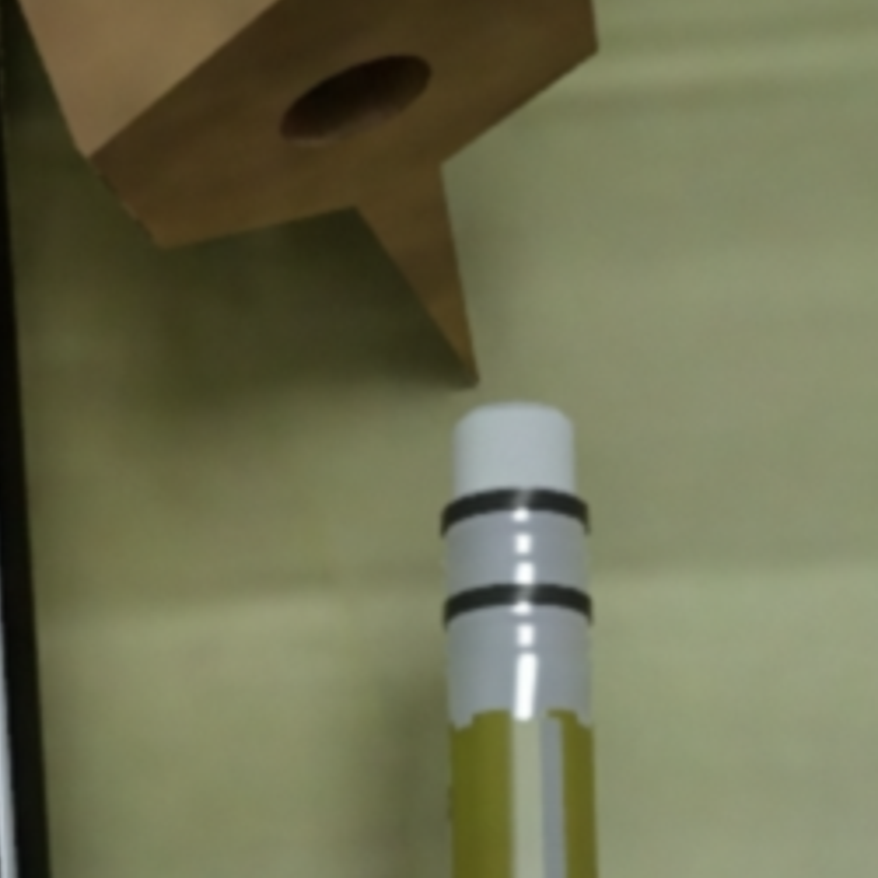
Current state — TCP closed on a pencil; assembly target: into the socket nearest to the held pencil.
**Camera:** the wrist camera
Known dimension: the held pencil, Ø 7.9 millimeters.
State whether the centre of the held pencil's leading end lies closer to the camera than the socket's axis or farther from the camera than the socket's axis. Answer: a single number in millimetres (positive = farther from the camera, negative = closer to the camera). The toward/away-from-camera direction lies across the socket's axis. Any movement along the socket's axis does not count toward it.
5.0
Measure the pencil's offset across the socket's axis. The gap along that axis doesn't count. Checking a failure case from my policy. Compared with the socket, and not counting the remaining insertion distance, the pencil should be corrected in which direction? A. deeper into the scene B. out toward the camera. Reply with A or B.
B
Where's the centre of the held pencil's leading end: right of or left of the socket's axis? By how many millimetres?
right, 1.4 mm
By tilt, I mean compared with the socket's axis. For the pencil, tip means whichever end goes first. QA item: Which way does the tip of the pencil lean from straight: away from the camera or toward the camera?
The tip leans 9° away from the camera.
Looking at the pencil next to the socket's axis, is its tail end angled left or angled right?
left
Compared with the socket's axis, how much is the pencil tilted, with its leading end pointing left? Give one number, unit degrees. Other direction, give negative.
-19
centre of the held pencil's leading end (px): (512, 420)
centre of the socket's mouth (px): (355, 102)
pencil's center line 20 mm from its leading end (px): (522, 780)
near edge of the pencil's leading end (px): (506, 397)
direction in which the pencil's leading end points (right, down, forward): [-0.01, -0.98, 0.18]
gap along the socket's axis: 17.8 mm
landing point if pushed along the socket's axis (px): (392, 125)
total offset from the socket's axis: 5.2 mm
